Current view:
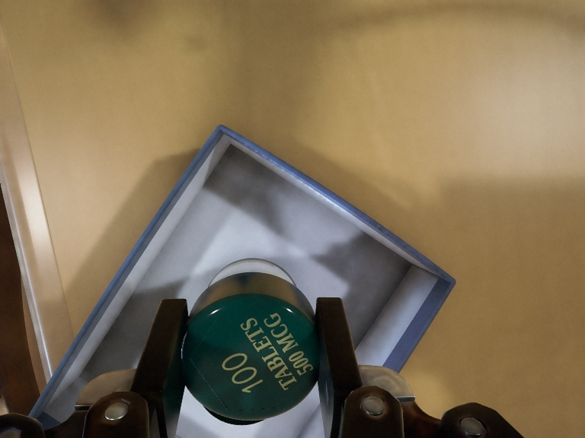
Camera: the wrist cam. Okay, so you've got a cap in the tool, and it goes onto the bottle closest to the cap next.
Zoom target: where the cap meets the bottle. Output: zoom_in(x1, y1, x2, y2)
zoom_in(90, 118, 410, 438)
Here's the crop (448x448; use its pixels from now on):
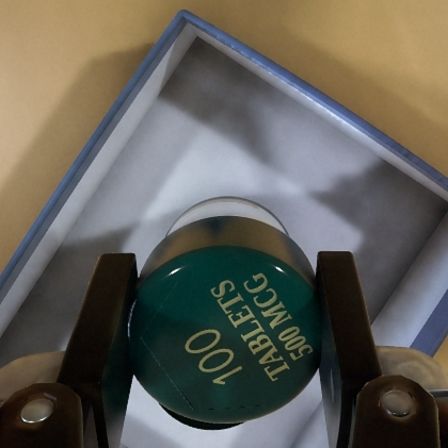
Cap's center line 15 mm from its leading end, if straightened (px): (225, 318)
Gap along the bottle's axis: 6.9 mm
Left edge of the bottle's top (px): (146, 358)
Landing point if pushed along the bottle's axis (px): (229, 287)
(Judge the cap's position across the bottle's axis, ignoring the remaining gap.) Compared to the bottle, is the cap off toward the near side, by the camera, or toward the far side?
Toward the near side, 18.6 mm.
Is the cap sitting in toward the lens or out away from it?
in
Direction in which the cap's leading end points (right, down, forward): [-0.05, -0.28, 0.96]
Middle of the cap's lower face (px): (228, 296)
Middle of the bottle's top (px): (213, 365)
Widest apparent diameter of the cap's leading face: 180 px
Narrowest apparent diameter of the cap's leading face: 159 px
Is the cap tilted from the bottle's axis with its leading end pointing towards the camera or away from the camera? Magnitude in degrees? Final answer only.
Towards, 13°
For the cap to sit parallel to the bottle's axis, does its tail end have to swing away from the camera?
No
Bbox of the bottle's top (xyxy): [145, 300, 280, 430]
